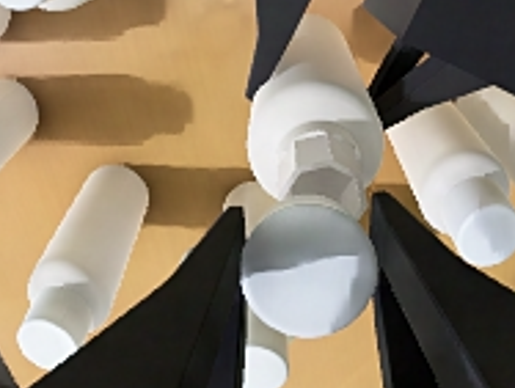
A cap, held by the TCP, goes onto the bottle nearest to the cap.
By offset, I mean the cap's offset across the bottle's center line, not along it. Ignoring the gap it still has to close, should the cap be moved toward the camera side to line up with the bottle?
Yes

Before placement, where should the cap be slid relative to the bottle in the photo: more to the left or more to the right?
It should be slid more to the right.

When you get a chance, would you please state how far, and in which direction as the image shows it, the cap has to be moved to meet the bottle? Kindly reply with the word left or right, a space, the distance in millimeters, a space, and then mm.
right 4.8 mm

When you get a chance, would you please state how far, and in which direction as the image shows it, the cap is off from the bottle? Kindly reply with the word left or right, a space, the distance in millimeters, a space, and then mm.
left 4.8 mm

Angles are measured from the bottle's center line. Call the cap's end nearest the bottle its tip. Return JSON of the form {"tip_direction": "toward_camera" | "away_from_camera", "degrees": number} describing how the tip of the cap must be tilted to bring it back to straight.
{"tip_direction": "toward_camera", "degrees": 23.7}

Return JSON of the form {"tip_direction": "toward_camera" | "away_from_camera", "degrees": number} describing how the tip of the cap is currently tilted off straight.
{"tip_direction": "away_from_camera", "degrees": 23.7}
